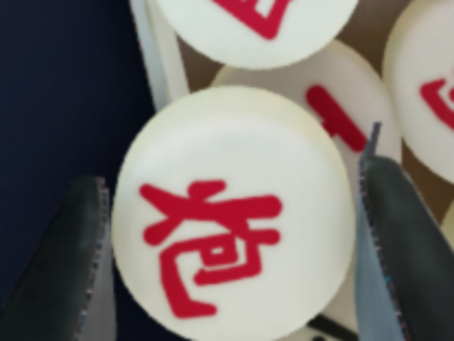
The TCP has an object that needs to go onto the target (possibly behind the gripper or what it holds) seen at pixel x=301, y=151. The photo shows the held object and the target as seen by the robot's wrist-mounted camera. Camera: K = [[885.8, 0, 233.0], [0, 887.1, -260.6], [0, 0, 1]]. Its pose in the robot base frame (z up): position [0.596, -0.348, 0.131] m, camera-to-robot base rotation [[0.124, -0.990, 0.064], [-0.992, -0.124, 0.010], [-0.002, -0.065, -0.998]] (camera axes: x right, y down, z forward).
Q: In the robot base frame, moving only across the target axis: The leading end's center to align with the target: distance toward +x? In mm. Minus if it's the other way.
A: 1

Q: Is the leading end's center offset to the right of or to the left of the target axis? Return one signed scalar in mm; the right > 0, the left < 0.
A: -9

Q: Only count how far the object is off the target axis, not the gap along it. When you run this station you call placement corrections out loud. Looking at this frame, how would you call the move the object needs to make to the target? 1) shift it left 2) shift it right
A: 2

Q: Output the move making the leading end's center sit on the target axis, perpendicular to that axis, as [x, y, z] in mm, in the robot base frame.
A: [1.3, -8.6, 0.0]

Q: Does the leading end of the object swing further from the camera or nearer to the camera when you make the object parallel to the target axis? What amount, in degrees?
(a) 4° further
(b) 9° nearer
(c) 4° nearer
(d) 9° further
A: d

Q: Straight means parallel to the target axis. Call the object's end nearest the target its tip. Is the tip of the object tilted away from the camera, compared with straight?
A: No

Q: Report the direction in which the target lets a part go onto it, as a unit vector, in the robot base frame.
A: [0.00, 0.00, -1.00]

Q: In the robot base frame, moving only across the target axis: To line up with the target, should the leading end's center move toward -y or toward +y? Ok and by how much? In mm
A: 9 mm -y
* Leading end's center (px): [233, 189]
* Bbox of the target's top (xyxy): [200, 48, 402, 256]
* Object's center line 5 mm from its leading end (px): [233, 215]
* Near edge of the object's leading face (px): [222, 80]
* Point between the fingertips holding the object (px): [234, 204]
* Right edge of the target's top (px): [402, 142]
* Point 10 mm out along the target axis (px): [307, 185]
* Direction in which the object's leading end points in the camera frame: [0.00, -0.09, 1.00]
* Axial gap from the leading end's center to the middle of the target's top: 10 mm
